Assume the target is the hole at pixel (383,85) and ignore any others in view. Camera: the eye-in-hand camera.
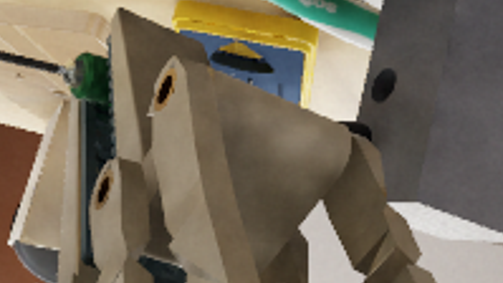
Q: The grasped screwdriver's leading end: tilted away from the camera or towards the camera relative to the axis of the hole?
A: away
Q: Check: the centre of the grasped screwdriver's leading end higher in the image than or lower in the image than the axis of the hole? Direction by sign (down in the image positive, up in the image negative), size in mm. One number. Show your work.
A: Leading end at (360, 140), hole at (383, 85)
Gap along the axis ≈ 2.4 mm
Pushed straight in, it lands at (367, 142)
Its miss has a component of 59.1 px down in the image
Scale that way ≈ 3.69 px/mm
Offset = 59.1 / 3.69 = 16.0 mm
Final answer: 16.0
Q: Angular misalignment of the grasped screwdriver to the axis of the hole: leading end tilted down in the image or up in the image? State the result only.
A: up
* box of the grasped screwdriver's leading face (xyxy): [348, 123, 373, 156]
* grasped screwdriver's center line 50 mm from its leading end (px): (212, 105)
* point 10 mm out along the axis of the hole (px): (354, 72)
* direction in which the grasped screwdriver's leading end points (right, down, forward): [0.76, 0.14, 0.63]
